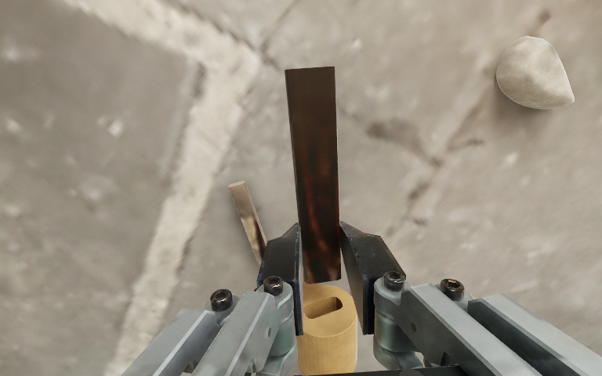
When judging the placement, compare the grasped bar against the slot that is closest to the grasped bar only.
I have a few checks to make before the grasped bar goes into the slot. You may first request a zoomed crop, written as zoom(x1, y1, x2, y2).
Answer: zoom(170, 116, 430, 376)
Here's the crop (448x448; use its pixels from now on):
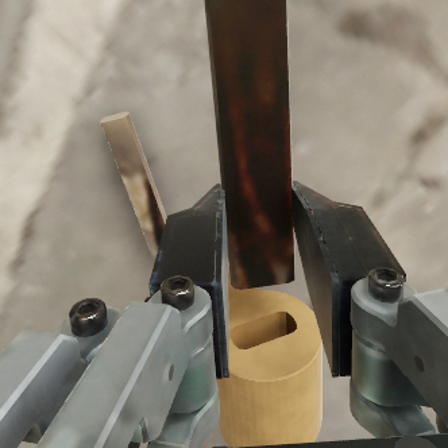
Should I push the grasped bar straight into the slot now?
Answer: Not yet. Turn the grasped bar 13° counterclockwise, as seen from its rear end. Then slide it straight in.
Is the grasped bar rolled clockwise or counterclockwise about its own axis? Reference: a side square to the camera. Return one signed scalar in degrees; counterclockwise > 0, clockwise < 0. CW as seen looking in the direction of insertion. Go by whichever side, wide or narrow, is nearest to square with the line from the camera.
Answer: 9
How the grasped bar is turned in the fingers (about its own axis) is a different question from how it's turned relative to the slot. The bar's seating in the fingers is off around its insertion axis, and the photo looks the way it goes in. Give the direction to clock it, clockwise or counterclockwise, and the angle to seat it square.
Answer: clockwise, 7°
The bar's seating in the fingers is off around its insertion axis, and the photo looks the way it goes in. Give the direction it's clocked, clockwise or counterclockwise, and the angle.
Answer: counterclockwise, 7°
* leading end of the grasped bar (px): (262, 277)
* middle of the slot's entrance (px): (263, 329)
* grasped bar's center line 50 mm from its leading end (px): (253, 124)
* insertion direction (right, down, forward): [0.07, 0.93, 0.35]
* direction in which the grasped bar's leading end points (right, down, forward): [0.08, 0.93, 0.35]
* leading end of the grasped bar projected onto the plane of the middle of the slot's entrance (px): (265, 330)
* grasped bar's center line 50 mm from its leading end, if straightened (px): (254, 124)
